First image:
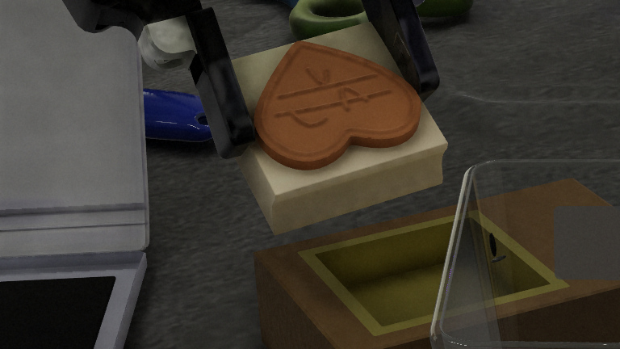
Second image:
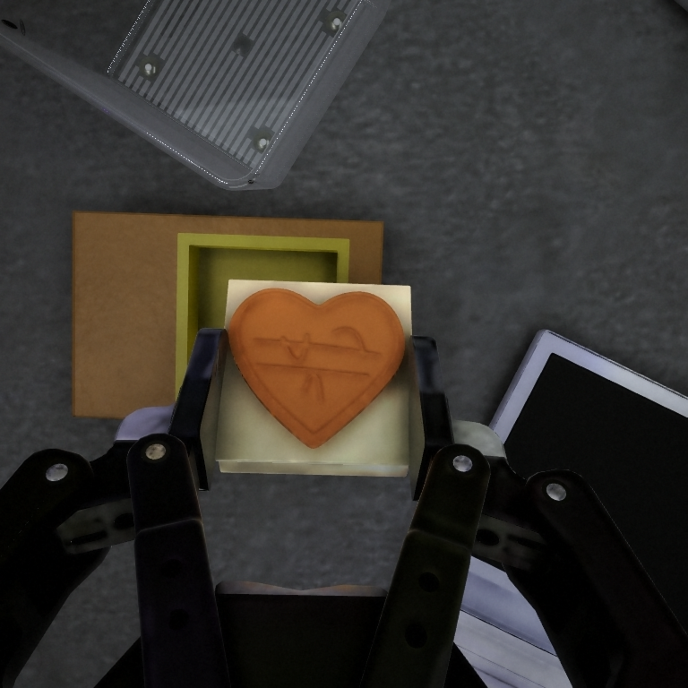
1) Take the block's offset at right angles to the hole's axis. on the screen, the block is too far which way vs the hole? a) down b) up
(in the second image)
a
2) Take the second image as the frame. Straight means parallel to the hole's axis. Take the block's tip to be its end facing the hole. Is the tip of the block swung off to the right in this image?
No.
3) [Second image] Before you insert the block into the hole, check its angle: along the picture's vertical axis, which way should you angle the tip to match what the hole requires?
Up
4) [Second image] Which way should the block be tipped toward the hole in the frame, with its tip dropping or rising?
rising
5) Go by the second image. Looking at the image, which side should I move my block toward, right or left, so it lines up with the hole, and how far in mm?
Left, 22.9 mm
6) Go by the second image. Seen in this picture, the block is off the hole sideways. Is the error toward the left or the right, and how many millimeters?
Toward the right, 22.9 mm
